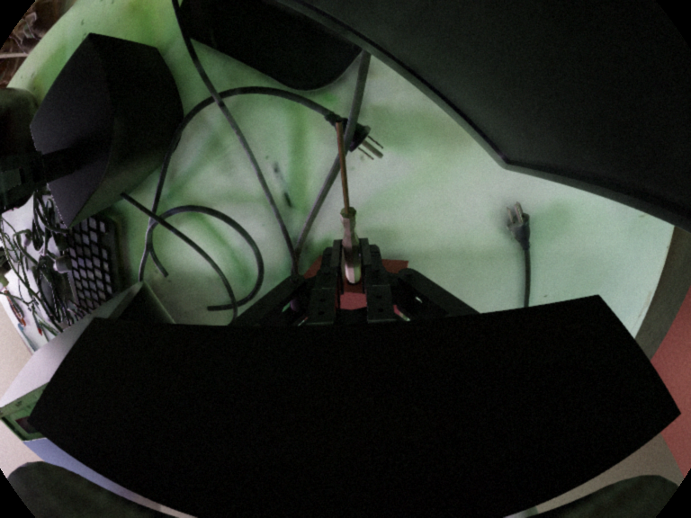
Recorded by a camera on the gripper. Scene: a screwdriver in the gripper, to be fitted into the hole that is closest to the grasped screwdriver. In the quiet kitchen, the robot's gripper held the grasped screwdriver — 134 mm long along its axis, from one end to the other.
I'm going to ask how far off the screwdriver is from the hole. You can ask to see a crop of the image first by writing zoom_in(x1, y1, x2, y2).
zoom_in(300, 210, 400, 310)
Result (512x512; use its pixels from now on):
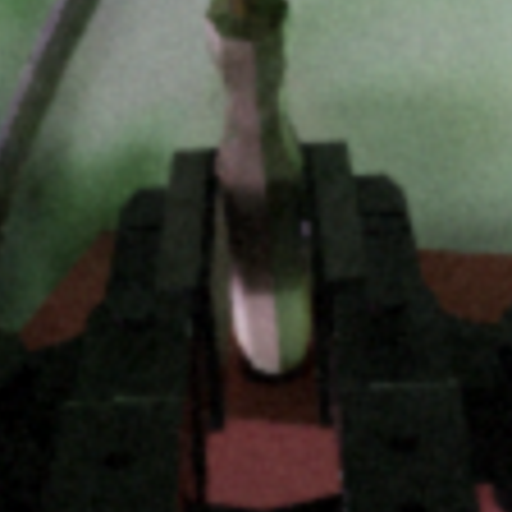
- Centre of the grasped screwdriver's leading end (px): x=275, y=345
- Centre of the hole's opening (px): x=274, y=362
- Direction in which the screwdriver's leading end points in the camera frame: [0.08, 0.56, 0.82]
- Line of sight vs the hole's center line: 59°
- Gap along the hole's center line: 3 mm
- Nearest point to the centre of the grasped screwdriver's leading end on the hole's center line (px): x=273, y=345
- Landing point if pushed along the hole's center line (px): x=276, y=361
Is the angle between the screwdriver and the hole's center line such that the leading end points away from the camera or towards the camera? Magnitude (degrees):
29° away
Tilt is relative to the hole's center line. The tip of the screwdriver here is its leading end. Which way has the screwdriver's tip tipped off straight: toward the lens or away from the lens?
Away from the lens, by 29°.
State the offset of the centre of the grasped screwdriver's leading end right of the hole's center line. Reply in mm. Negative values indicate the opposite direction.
0
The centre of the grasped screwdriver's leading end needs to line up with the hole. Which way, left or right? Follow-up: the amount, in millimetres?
0 mm
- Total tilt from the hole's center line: 29°
